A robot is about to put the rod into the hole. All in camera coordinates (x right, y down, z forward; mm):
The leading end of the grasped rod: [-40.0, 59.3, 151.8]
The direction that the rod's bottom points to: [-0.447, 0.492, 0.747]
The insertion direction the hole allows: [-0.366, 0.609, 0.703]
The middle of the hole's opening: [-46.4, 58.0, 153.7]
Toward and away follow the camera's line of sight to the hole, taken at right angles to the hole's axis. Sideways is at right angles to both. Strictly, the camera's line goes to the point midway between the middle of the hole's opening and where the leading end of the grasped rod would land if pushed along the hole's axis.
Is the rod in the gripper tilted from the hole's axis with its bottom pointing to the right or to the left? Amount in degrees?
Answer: Left, 7°
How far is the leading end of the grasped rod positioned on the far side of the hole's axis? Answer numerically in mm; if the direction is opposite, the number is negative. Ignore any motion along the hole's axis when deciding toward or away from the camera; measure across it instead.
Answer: -0.6
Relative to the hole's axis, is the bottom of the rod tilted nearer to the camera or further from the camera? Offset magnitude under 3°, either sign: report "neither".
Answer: Further
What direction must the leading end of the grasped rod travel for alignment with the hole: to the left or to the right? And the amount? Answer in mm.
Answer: Left, 6.2 mm
